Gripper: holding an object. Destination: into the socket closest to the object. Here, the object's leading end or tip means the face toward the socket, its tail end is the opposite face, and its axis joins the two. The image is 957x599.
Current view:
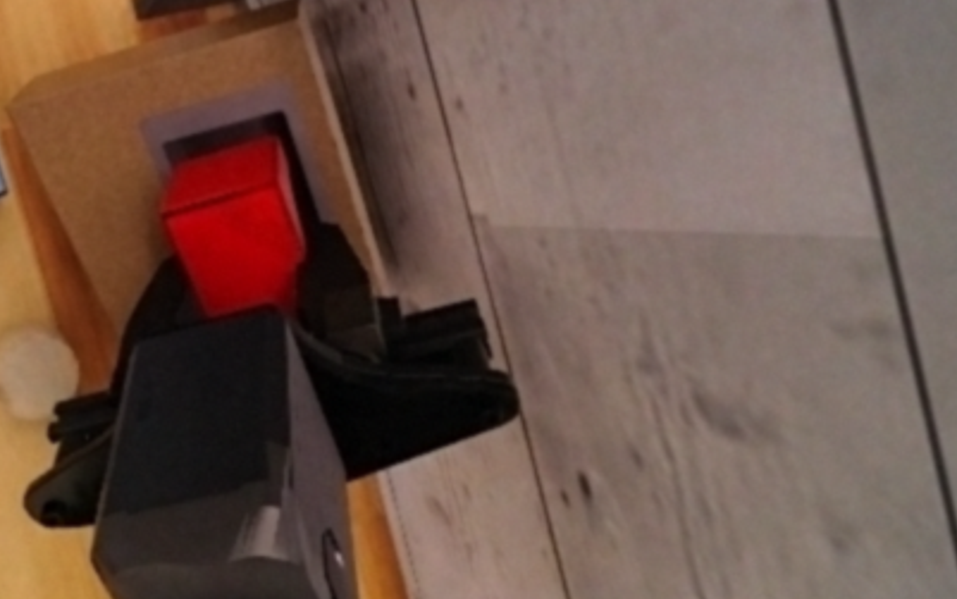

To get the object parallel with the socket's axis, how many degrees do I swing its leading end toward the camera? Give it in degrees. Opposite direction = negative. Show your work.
Leading end at (261, 245)
20 mm back along its center line: (259, 282)
If it were straight, that would be at (255, 285)
The difference has a component of 3.1 px toward the camera
At about 3.26 px/mm, that's 3.1 / 3.26 = 1.0 mm
Its tail end leans asin(1.0 / 20) = 3° that way, so its leading end points away from the camera
Answer: 3
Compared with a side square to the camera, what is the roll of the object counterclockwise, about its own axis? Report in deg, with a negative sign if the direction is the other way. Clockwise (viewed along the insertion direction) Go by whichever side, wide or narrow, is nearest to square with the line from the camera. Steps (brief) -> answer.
Across its leading end, its midline runs from (212, 259) to (311, 231)
Square to the camera, that would run from (209, 242) to (313, 247)
So it's rolled about 21° counterclockwise
Answer: 21
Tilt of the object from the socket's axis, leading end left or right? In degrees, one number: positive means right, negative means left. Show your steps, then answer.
Leading end at (261, 245)
20 mm back along its center line: (259, 282)
If it were straight, that would be at (255, 285)
The difference has a component of 3.6 px right
At about 3.9 px/mm, that's 3.6 / 3.9 = 0.9 mm
Its tail end leans asin(0.9 / 20) = 3° that way, so its leading end points left
Answer: -3
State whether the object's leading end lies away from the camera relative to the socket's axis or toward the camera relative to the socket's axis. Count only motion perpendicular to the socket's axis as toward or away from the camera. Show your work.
Leading end at (261, 245), socket at (259, 230)
Gap along the axis ≈ 2.6 mm
Pushed straight in, it lands at (261, 240)
Its miss has a component of 9.3 px away from the camera
Scale that way ≈ 3.07 px/mm
Offset = 9.3 / 3.07 = 3.0 mm
Answer: away
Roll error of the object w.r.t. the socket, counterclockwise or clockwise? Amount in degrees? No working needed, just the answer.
0°
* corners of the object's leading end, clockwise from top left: (173, 164), (277, 133), (341, 318), (247, 344)
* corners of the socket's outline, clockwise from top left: (160, 143), (283, 109), (350, 310), (240, 335)
